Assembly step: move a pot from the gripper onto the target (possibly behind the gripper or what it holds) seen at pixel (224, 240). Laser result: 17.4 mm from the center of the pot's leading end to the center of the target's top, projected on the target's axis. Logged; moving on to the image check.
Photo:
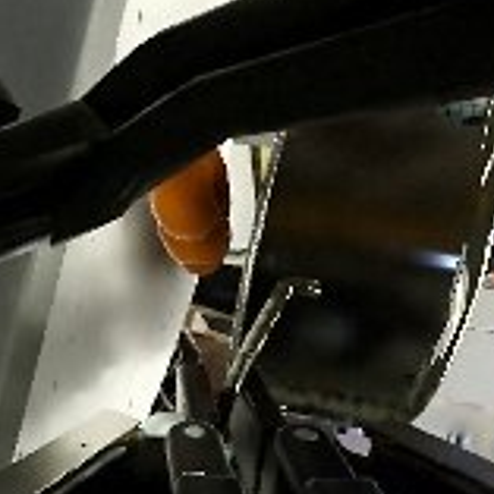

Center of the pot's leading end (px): x=272, y=240
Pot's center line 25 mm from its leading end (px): x=340, y=253
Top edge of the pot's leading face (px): x=313, y=56
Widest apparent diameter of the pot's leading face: 369 px
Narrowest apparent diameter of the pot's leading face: 36 px
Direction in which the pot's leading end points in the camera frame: [-0.93, -0.23, 0.28]
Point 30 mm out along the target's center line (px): x=304, y=250
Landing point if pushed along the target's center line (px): x=226, y=234

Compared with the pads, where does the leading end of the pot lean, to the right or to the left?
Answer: Left

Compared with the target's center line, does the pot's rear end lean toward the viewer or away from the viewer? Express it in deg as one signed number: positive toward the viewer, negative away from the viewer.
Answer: -1.1

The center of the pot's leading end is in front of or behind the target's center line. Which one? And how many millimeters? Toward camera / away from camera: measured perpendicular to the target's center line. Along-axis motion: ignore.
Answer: Can't tell exactly from this view: somewhere between 20.0 mm in front and 6.0 mm behind. I'd look again from closer, or from another side.

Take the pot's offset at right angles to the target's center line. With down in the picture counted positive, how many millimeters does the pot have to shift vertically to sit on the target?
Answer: 2.2 mm

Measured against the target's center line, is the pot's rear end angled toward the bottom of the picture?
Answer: Yes
